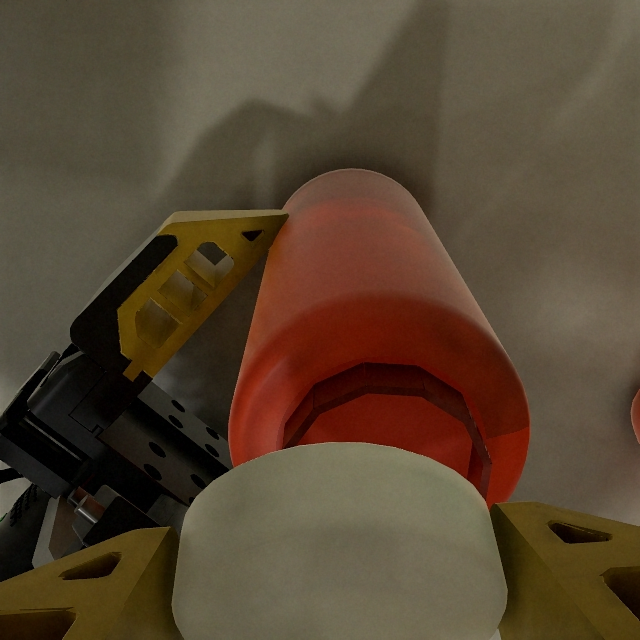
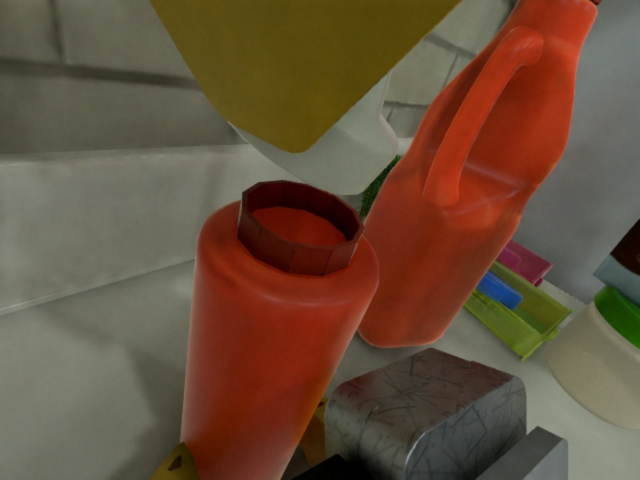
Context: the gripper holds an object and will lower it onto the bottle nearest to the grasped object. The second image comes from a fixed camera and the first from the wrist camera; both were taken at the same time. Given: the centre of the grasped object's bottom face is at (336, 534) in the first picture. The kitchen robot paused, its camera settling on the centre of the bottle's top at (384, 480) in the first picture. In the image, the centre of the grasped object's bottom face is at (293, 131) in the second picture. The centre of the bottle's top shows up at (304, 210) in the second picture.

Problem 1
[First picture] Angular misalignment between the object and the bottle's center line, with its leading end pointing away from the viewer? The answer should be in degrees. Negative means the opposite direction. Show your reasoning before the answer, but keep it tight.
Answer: If it were straight, the object would be seen about 36° from end-on
It's seen about 57° from end-on
Its back end leans 57 - 36 = 21° away from the viewer, so its leading end points toward the viewer
Final answer: -21
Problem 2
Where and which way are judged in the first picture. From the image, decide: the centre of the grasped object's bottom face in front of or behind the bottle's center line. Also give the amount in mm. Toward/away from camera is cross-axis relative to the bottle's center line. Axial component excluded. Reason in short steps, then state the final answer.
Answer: The first picture: leading end at (336, 534), bottle at (384, 480)
The second picture: leading end at (293, 131), bottle at (304, 210)
Let g be the gap along the axis, d the offset away from the first picture's camera, and s the offset to the right in the first picture
s ≈ -7.6 mm
In the first picture it looks 6.2 mm out along the axis: 0.54 g + 0.84 d + 0.05 s = 6.2
In the second picture it looks 15.8 mm out along the axis: 0.88 g - 0.05 d + 0.48 s = 15.8
Solving: g = 21.8 mm, d = -6.1 mm
Final answer: in front, 6.1 mm
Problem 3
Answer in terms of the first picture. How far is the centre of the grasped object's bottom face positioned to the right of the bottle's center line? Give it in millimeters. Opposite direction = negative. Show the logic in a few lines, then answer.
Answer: Leading end at (336, 534), bottle at (384, 480)
Gap along the axis ≈ 21.8 mm
Pushed straight on, it lands at (334, 450)
Its miss has a component of 47.2 px to the left
Scale that way ≈ 6.24 px/mm
Offset = 47.2 / 6.24 = 7.6 mm
Final answer: -7.6
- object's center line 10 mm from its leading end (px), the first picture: (339, 606)
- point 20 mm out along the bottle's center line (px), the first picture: (395, 560)
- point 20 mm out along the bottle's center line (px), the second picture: (323, 139)
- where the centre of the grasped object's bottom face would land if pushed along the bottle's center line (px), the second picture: (274, 214)
